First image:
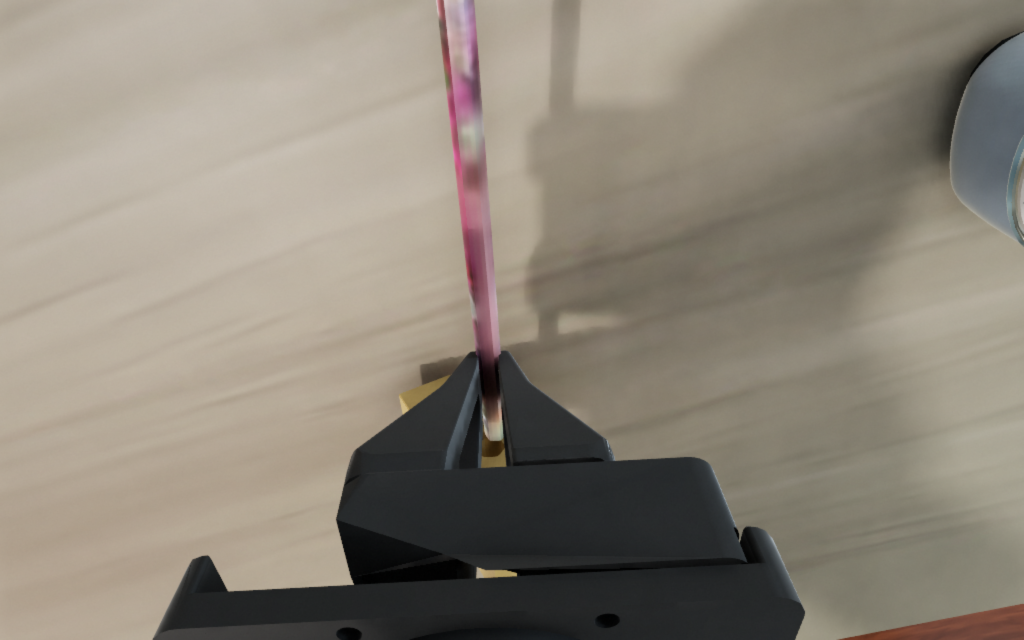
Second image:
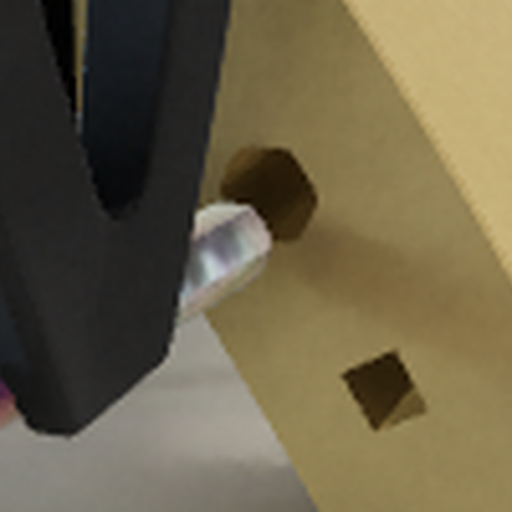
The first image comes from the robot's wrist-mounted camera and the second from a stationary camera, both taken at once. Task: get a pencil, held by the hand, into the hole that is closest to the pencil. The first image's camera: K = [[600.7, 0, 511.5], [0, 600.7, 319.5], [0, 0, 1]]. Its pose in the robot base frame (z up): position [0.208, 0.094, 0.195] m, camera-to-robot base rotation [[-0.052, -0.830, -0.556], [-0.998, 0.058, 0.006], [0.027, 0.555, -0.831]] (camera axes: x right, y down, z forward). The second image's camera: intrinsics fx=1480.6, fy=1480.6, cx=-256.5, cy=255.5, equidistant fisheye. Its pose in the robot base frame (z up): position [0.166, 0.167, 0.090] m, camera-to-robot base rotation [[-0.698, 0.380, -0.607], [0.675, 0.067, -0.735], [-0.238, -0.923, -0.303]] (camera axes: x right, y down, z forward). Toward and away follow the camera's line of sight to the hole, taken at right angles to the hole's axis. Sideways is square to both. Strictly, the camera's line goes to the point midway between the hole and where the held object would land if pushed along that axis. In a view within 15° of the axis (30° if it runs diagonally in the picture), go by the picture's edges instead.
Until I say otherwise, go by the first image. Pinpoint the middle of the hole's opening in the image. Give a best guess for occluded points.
(490, 447)
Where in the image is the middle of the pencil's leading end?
(495, 433)
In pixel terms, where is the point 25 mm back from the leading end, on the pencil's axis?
(491, 384)
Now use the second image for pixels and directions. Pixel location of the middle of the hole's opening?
(267, 194)
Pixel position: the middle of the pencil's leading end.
(238, 240)
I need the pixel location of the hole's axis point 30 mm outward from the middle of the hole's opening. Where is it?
(87, 336)
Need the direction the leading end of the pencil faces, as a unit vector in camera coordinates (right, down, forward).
[0.73, -0.27, 0.63]
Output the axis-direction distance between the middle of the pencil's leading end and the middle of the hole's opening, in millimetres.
3
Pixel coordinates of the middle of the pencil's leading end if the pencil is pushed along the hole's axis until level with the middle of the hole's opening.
(253, 228)
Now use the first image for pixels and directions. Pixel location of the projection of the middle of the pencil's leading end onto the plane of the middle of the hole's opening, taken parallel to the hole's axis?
(496, 440)
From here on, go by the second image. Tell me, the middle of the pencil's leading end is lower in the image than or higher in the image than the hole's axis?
lower
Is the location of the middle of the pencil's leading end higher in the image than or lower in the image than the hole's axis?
lower
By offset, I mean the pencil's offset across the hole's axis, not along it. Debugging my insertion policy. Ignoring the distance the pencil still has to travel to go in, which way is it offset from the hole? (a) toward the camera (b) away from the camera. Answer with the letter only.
b
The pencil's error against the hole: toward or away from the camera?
Away
